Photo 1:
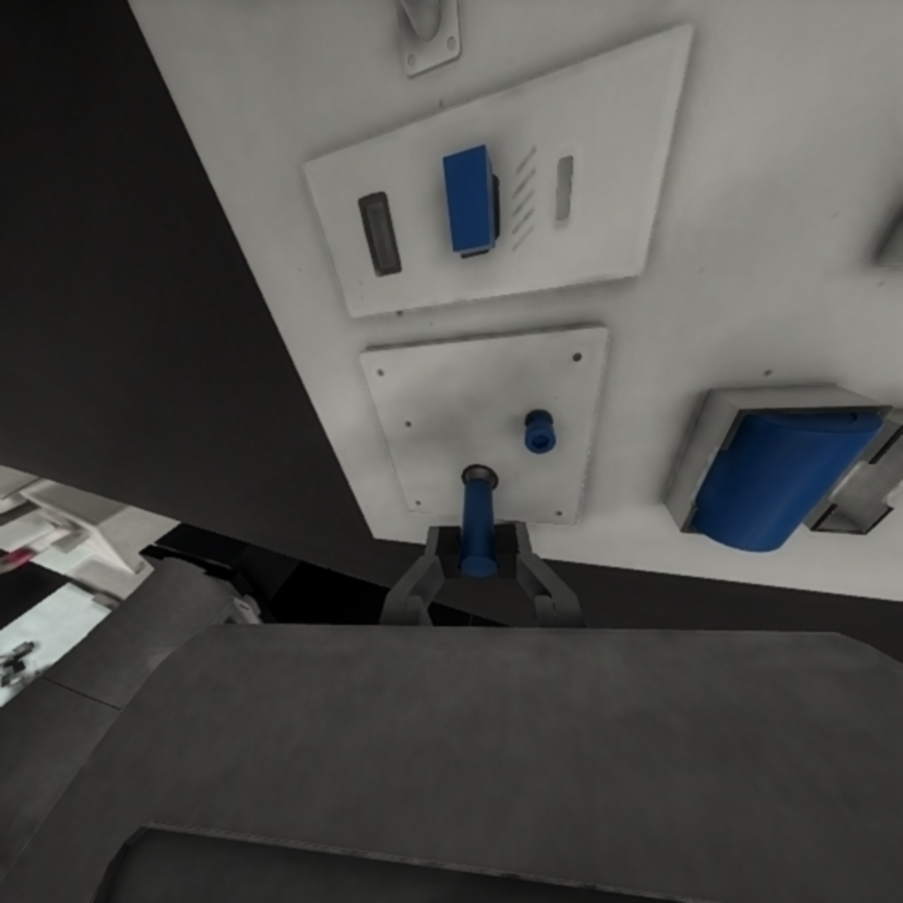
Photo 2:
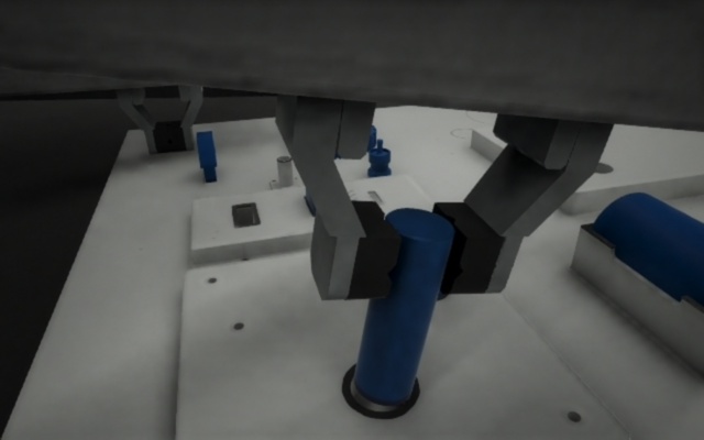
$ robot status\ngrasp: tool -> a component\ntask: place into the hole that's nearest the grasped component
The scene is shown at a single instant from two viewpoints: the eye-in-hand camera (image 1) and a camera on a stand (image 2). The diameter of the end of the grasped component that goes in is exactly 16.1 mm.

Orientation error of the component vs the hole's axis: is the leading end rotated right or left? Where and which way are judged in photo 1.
Left
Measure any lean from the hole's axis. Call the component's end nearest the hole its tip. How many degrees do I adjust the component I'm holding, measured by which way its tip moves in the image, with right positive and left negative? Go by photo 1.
9°
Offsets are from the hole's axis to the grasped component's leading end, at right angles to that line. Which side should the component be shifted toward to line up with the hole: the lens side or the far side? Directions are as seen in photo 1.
the lens side
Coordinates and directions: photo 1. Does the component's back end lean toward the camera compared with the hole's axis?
Yes
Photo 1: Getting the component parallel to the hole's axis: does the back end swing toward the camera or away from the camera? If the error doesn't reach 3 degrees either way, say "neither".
neither
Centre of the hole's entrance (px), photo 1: (479, 479)
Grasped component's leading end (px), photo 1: (478, 488)
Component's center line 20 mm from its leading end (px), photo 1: (478, 513)
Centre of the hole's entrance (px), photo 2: (380, 386)
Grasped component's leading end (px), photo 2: (382, 384)
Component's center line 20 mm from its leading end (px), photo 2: (395, 325)
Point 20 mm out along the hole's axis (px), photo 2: (382, 332)
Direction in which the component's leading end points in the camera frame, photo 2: [-0.14, 0.89, 0.43]
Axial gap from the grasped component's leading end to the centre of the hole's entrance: 0.43 cm
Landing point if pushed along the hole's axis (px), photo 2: (382, 395)
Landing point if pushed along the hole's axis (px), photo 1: (479, 483)
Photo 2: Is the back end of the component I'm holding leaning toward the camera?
No.
